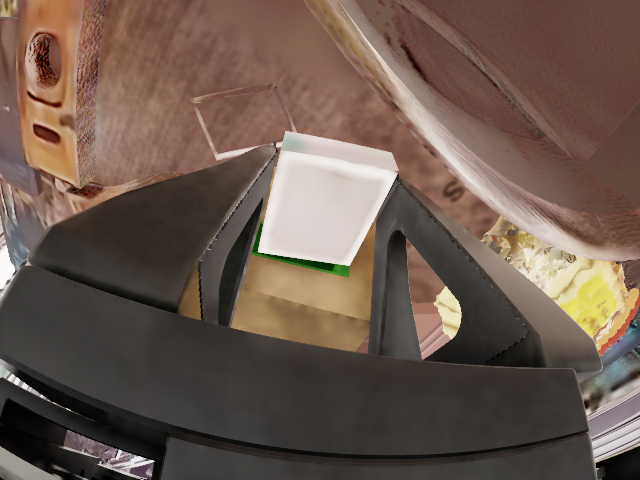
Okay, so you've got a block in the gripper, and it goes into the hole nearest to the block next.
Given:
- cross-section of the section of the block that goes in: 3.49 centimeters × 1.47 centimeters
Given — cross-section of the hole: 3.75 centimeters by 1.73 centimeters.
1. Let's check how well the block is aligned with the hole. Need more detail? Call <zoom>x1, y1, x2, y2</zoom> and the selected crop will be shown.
<zoom>160, 90, 390, 320</zoom>
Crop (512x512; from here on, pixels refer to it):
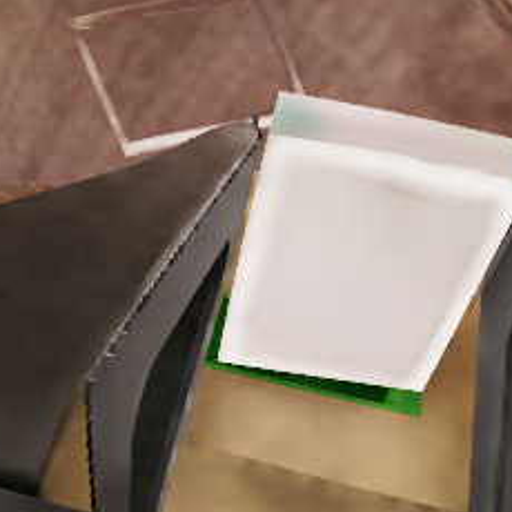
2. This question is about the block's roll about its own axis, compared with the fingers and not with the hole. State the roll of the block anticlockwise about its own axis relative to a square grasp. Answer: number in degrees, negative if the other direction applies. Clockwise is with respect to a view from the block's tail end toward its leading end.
1
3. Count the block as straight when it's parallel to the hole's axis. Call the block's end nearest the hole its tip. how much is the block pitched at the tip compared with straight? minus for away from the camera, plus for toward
-3°
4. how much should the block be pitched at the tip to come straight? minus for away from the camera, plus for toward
+3°
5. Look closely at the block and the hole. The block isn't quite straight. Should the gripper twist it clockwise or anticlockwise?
clockwise
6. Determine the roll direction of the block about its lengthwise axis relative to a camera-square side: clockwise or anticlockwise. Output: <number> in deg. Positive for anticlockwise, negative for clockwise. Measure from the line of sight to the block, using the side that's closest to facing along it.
12
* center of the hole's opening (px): x=302, y=353
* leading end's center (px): x=323, y=351
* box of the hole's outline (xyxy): [187, 296, 407, 404]
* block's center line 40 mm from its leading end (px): x=394, y=154
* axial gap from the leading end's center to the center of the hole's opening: 2.0 mm
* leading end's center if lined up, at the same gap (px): x=305, y=344
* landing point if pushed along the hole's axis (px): x=320, y=359
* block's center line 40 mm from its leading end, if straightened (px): x=396, y=147
